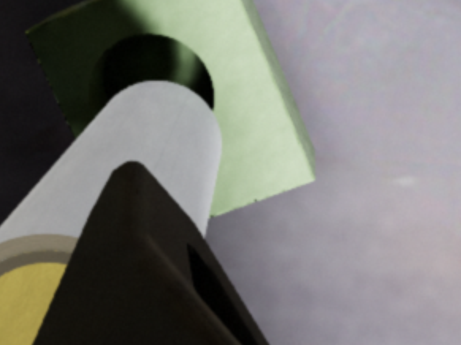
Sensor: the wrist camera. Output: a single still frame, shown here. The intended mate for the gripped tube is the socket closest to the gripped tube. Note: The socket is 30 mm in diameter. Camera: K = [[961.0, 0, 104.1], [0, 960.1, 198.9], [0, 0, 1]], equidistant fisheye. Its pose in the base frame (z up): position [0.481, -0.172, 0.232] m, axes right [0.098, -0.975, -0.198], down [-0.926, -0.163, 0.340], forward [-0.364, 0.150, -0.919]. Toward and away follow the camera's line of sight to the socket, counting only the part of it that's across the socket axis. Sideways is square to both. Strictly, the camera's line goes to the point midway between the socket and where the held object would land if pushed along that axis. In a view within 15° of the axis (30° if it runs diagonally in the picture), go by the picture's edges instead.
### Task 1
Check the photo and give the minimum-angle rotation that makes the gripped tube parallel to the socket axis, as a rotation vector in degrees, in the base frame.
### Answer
[-2, -4, 0]
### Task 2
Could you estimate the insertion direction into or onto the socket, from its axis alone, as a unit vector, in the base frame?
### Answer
[0.00, 0.00, -1.00]
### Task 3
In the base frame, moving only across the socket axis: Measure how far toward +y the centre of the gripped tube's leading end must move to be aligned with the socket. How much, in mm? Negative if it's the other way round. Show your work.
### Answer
Move to the right ≈ -6.8 mm, along [-0.37, -0.93, 0.00]
Move further from the camera ≈ -5.7 mm, along [-0.93, 0.37, 0.00]
y: -6.8 × -0.93 + -5.7 × 0.37 = 4.2 mm
Final answer: 4.2
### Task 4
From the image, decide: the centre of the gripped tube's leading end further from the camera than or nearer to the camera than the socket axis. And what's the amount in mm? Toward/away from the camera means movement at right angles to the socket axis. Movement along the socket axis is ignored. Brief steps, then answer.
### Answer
Leading end at (157, 143), socket at (150, 96)
Gap along the axis ≈ 10.6 mm
Pushed straight in, it lands at (164, 130)
Its miss has a component of 22.9 px further from the camera
Scale that way ≈ 4.05 px/mm
Offset = 22.9 / 4.05 = 5.7 mm
Final answer: Further, 5.7 mm
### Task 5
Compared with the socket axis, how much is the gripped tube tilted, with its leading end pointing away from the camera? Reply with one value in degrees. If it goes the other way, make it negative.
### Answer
4
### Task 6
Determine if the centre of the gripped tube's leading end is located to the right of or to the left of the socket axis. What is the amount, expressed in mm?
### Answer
Right, 6.8 mm
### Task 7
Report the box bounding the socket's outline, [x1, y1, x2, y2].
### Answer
[88, 33, 214, 157]
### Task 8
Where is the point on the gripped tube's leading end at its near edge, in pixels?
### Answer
(189, 89)
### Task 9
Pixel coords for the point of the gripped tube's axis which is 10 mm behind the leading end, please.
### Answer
(152, 153)
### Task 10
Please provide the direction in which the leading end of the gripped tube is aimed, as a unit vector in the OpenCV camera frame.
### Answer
[0.16, -0.28, 0.95]
